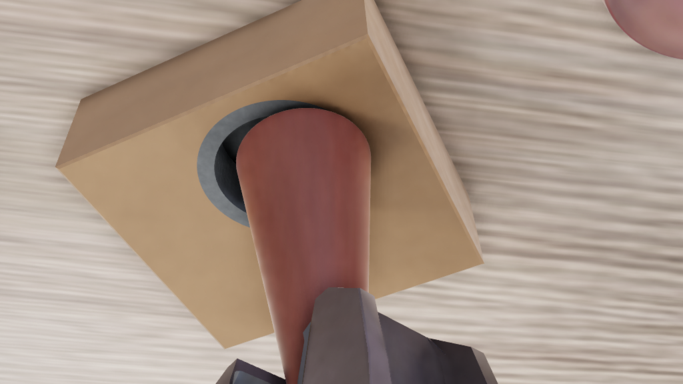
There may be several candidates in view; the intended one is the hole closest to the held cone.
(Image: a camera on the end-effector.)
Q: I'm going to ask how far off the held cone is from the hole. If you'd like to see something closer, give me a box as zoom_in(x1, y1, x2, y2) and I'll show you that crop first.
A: zoom_in(160, 0, 520, 360)
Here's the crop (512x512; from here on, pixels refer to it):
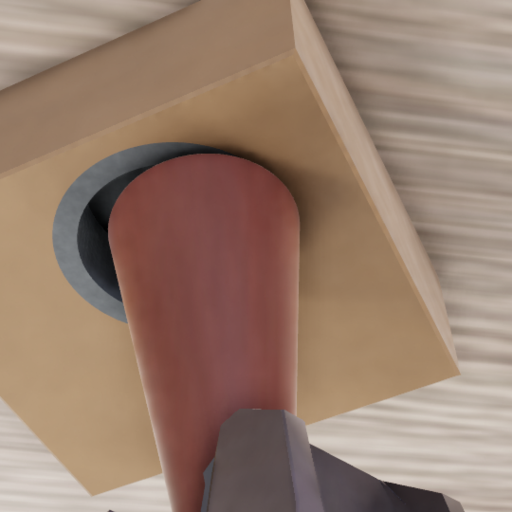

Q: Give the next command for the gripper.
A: Swing the held cone's back end 4 degrees to the left, pivoting on its leading end. Move the held cone 3.6 mm to the left and 3.7 mm away from the viewer. Then guide it straight in.
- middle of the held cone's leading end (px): x=204, y=229
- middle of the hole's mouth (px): x=176, y=243
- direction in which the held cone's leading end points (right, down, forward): [-0.10, -0.67, 0.73]
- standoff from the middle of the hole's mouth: 1.3 mm
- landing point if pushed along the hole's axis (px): x=204, y=222
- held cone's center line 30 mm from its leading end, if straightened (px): x=203, y=405
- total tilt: 4 degrees
